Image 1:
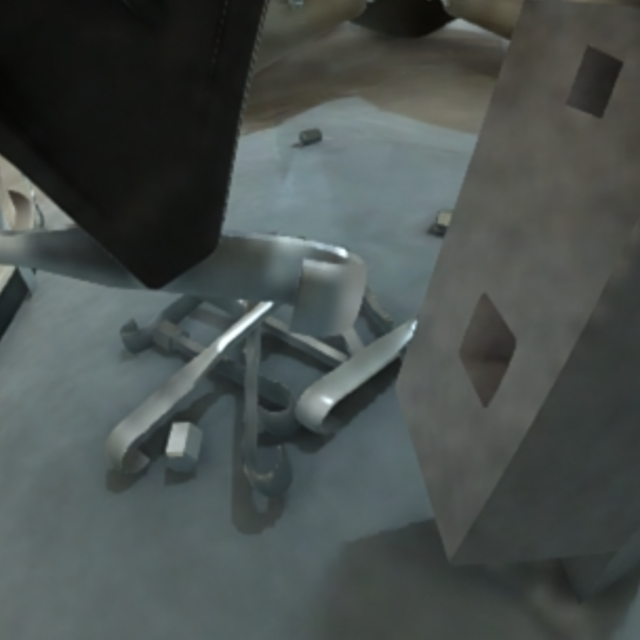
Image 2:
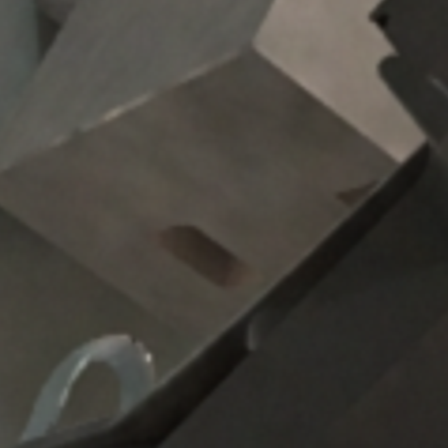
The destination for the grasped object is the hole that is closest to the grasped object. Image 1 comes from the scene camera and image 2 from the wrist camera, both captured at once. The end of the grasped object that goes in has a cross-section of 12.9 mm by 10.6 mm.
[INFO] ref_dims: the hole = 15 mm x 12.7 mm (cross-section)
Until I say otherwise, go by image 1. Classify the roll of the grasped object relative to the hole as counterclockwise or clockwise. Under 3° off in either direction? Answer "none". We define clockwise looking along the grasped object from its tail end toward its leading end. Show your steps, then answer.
Across its leading end, its midline runs from (351, 328) to (369, 260)
Matched to the hole, that would run from (350, 325) to (370, 263)
So it's rolled about 9° counterclockwise
So: Counterclockwise

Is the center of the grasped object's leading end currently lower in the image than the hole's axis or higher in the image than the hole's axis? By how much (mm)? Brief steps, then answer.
Leading end at (360, 295), hole at (485, 348)
Gap along the axis ≈ 19.1 mm
Pushed straight in, it lands at (478, 311)
Its miss has a component of 36.1 px up in the image
Scale that way ≈ 6.49 px/mm
Offset = 36.1 / 6.49 = 5.6 mm
So: Higher, 5.6 mm

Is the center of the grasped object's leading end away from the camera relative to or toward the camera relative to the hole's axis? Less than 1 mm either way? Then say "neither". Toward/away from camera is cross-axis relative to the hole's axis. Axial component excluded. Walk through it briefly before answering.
Image 1: leading end at (360, 295), hole at (485, 348)
Image 2: leading end at (124, 345), hole at (206, 257)
Let g be the gap along the axis, d the offset away from image 1's camera, and s the offset downward in image 1
s ≈ -5.6 mm
In image 1 it looks 18.6 mm out along the axis: 0.88 g + 0.47 d + 0.02 s = 18.6
In image 2 it looks -4.5 mm across the axis (right is positive): -0.99 d + 0.13 s = -4.5
Solving: g = 19.2 mm, d = 3.8 mm
So: Away

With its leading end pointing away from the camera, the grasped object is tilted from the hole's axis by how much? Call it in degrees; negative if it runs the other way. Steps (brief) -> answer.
Leading end at (360, 295)
30 mm back along its center line: (150, 267)
If it were straight, that would be at (149, 278)
The difference has a component of 0.4 px toward the camera
At about 1.13 px/mm, that's 0.4 / 1.13 = 0.4 mm
Its tail end leans asin(0.4 / 30) = 1° that way, so its leading end points away from the camera
So: +1

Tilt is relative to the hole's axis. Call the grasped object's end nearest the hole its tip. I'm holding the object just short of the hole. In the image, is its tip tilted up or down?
Down

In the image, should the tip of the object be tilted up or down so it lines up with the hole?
up
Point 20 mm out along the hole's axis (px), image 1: (356, 334)
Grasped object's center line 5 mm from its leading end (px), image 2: (108, 377)
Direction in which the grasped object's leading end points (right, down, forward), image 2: [0.43, -0.75, 0.50]
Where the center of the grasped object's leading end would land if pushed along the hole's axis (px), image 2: (183, 230)
